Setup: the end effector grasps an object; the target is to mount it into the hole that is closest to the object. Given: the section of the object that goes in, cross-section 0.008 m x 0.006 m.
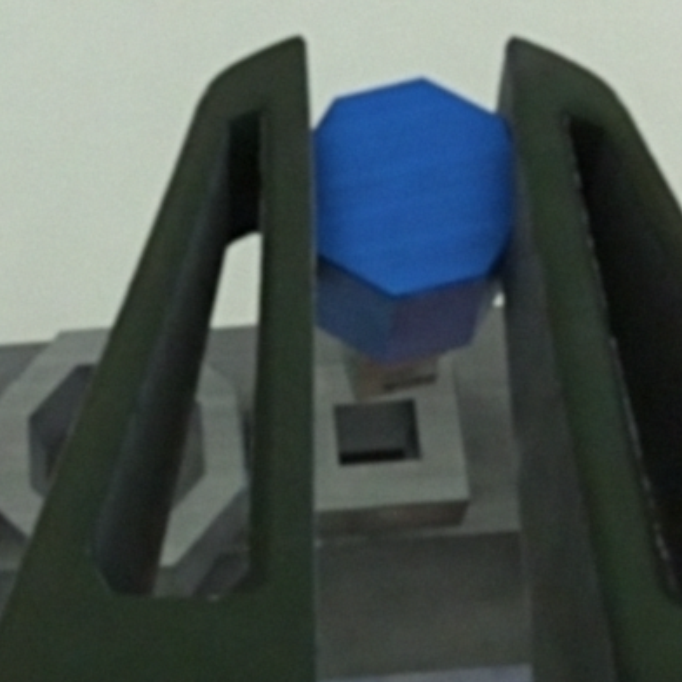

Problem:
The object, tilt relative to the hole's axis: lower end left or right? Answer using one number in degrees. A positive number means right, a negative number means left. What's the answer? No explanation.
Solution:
0.7
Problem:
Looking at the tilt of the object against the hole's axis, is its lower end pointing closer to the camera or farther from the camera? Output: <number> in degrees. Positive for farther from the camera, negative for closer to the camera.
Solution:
0.8
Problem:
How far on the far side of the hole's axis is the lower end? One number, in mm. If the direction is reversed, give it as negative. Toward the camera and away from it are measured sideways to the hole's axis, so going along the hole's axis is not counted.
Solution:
0.7
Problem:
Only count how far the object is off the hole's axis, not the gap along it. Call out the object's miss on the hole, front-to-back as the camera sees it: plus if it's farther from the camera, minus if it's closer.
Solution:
+0.7 mm
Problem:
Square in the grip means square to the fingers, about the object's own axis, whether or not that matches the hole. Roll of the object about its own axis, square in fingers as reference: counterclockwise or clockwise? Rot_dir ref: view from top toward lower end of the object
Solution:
counterclockwise
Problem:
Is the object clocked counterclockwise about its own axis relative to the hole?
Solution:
yes
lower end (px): (387, 363)
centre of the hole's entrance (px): (376, 432)
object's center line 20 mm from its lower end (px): (396, 290)
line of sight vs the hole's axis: 15.9°
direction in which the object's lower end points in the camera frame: [0.05, 0.38, 0.93]
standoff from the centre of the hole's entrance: 20.8 mm
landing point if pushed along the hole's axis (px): (377, 425)
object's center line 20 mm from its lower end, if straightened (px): (399, 288)
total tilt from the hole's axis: 1.1°
